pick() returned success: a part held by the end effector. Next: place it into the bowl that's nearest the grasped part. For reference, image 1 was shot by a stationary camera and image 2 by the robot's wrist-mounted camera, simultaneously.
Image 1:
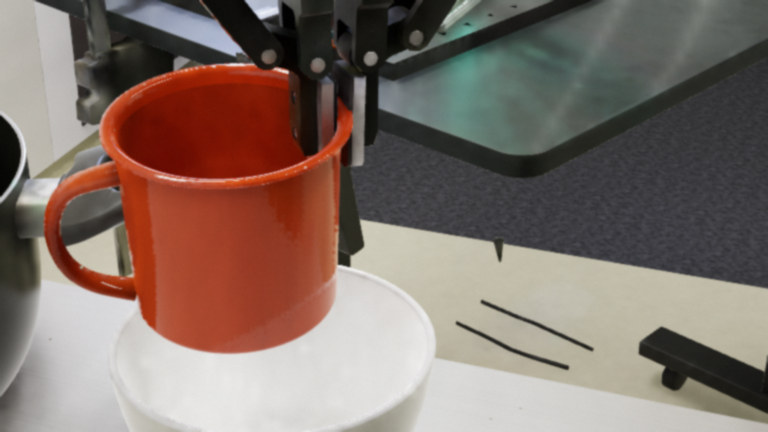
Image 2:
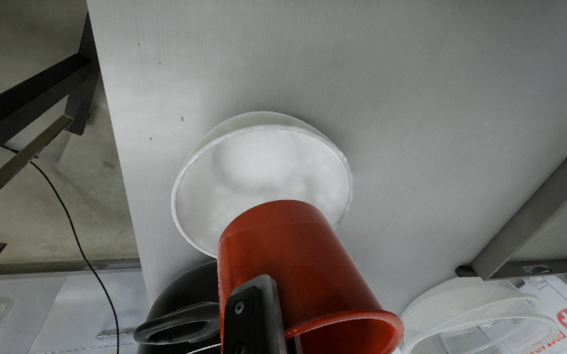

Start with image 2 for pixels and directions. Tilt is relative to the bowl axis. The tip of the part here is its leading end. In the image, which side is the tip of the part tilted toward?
Left

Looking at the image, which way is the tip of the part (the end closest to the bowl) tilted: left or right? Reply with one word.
left

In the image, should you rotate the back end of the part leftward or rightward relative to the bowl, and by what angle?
Leftward, 5.0°

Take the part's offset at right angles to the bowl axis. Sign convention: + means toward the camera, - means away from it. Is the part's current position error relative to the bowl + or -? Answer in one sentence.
The error is -.

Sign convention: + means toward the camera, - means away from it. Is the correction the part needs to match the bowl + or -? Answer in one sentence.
The correction is +.
